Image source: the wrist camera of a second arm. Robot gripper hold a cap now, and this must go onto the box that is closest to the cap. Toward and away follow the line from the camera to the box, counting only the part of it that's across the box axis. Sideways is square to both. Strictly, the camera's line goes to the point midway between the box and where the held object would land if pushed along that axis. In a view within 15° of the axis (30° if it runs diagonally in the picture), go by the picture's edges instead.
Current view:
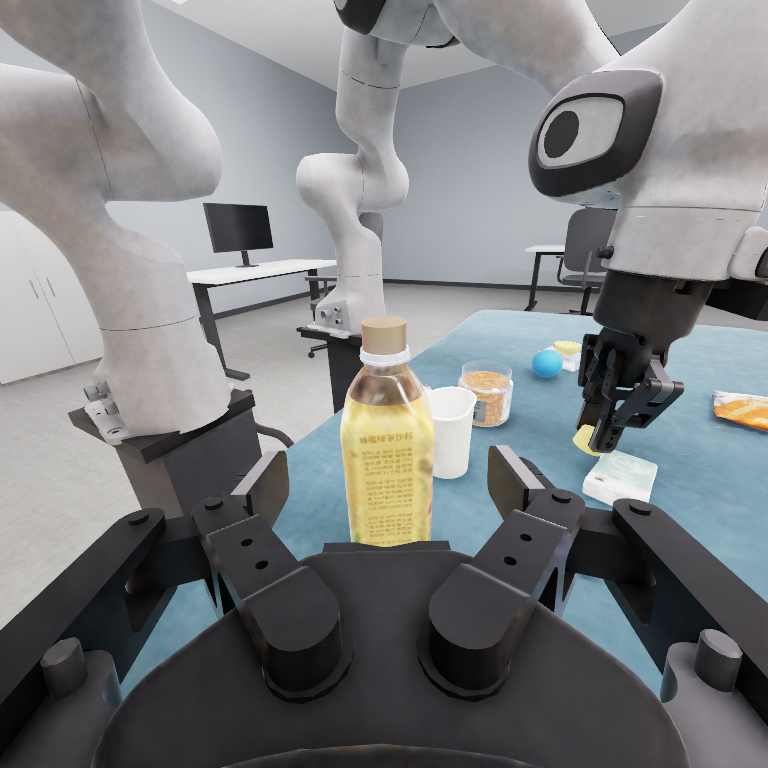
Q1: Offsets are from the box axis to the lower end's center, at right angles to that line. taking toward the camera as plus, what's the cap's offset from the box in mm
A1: -11.9 mm

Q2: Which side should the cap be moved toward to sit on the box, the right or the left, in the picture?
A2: right

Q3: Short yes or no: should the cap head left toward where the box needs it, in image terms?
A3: No

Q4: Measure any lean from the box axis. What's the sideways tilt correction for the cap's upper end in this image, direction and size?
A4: Left, 18°

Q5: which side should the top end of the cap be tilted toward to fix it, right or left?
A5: left
